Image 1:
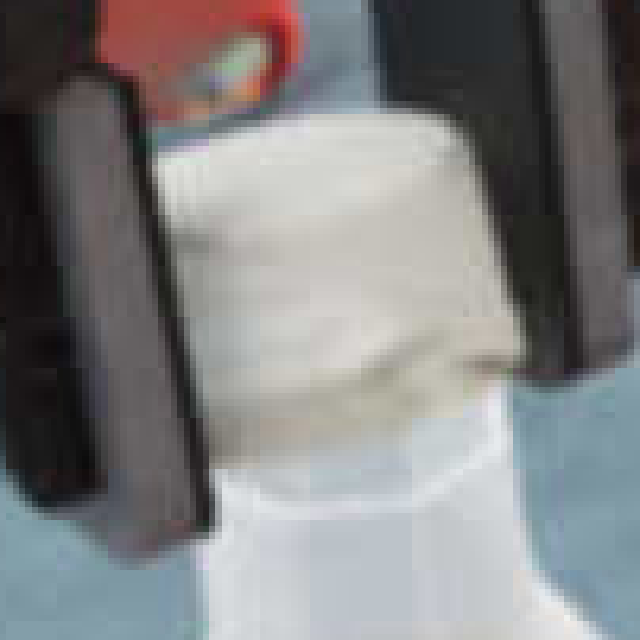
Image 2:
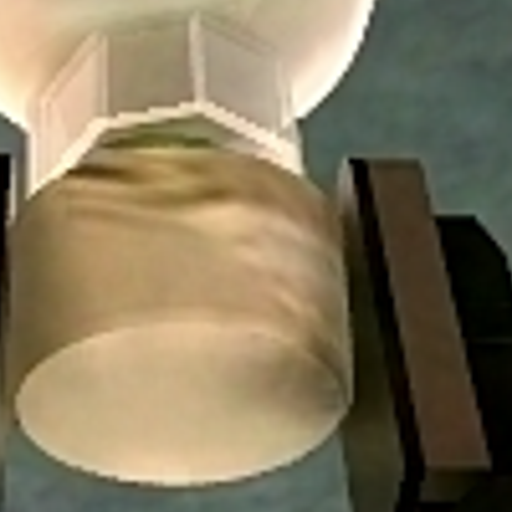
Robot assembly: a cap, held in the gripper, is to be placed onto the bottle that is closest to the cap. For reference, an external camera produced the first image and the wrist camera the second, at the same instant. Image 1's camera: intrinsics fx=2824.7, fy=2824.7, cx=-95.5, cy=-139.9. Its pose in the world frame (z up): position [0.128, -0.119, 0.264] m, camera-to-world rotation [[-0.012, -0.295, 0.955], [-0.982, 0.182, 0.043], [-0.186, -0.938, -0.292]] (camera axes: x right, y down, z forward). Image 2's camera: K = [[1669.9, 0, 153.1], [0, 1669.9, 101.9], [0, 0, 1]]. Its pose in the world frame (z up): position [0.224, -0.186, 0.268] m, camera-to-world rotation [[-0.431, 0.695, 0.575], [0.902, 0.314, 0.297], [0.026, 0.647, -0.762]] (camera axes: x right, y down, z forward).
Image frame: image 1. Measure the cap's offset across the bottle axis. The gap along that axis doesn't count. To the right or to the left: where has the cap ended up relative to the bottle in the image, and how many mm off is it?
To the left, 1 mm

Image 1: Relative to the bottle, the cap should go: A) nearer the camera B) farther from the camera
A

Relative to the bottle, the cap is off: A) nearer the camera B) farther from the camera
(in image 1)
B

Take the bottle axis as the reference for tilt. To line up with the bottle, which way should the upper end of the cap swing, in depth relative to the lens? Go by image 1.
Toward the lens

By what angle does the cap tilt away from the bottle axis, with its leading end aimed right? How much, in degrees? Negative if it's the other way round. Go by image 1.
4

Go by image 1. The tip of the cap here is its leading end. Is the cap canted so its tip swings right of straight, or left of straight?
Right
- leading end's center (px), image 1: (317, 381)
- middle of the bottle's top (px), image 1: (344, 428)
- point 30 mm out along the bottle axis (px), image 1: (286, 67)
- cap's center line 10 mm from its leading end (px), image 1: (287, 258)
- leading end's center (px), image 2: (176, 249)
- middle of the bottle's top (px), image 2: (175, 205)
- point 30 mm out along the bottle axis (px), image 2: (189, 463)
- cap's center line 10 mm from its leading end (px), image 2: (178, 340)
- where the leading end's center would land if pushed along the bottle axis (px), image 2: (175, 227)
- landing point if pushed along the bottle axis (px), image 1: (322, 414)

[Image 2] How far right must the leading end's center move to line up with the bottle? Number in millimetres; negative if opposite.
0
